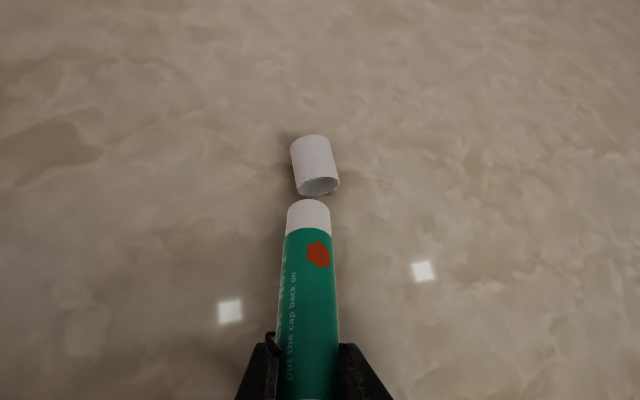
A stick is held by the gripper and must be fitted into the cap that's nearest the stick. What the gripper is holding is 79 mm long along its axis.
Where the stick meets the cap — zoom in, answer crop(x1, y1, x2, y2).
crop(130, 80, 410, 360)
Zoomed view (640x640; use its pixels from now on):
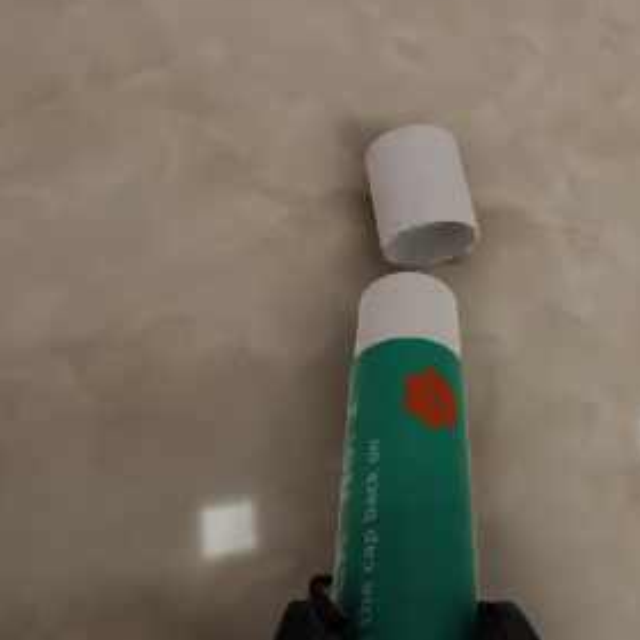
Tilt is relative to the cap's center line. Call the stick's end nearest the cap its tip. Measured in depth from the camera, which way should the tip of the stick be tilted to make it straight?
Toward the camera
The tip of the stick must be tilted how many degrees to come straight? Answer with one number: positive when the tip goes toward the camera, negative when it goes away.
+25°
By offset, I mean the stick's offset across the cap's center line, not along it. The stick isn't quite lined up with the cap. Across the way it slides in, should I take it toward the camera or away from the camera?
away
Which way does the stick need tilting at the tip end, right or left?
Left
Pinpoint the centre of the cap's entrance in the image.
(430, 243)
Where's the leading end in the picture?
(408, 305)
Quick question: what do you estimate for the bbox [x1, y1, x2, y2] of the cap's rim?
[384, 221, 476, 263]
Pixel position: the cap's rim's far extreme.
(433, 261)
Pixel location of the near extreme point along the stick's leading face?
(403, 270)
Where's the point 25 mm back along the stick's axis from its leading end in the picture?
(407, 419)
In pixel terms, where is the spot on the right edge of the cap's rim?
(476, 234)
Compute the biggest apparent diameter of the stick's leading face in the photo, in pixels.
96
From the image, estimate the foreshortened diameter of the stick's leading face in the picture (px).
66
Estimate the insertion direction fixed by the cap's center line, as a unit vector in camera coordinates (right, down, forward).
[-0.20, -0.91, 0.37]
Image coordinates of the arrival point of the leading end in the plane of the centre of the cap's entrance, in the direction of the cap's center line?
(396, 244)
